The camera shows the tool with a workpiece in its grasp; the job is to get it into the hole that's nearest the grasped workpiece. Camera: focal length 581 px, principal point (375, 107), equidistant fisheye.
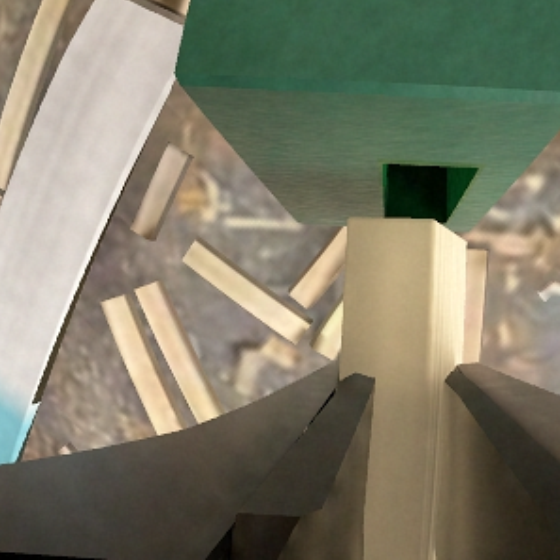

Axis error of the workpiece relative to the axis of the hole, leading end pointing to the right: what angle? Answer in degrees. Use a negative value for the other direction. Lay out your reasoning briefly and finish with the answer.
Leading end at (419, 231)
30 mm back along its center line: (407, 486)
If it were straight, that would be at (404, 492)
The difference has a component of 2.5 px to the right
At about 9.02 px/mm, that's 2.5 / 9.02 = 0.3 mm
Its rear end leans asin(0.3 / 30) = 1° that way, so its leading end points to the left
Answer: -1
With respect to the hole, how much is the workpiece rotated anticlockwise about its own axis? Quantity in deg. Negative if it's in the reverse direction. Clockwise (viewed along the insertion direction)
13
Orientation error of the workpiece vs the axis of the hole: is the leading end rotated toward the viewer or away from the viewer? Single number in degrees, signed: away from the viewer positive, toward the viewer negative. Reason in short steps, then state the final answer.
If it were straight, the workpiece would be seen about 81° from end-on
It's seen about 86° from end-on
Its rear end leans 86 - 81 = 5° away from the viewer, so its leading end points toward the viewer
Answer: -5
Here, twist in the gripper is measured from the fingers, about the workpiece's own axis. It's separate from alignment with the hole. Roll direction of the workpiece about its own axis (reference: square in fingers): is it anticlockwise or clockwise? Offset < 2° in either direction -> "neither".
Anticlockwise
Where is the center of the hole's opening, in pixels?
(421, 200)
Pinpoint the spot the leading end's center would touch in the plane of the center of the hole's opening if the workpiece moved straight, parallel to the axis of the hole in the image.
(420, 200)
